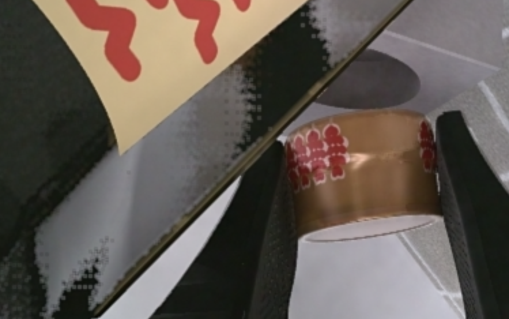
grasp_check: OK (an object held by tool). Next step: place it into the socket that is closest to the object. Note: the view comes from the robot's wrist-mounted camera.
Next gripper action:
Tilt the object's back end 15 degrees left and 5 degrees toward the camera, pivoting on its leading end. Move the object 5 mm left and 4 mm toward the camera. Then guide it straight in.

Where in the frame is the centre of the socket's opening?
(344, 79)

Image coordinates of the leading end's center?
(357, 129)

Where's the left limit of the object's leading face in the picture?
(283, 138)

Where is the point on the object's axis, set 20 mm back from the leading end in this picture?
(369, 219)

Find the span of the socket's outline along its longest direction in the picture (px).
154 px

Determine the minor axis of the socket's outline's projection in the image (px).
64 px

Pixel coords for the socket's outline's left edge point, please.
(267, 68)

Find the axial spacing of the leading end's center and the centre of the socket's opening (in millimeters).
10 mm

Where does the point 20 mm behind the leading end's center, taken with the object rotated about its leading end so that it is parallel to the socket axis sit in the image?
(346, 217)

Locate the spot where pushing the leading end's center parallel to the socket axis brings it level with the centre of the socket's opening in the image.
(363, 89)
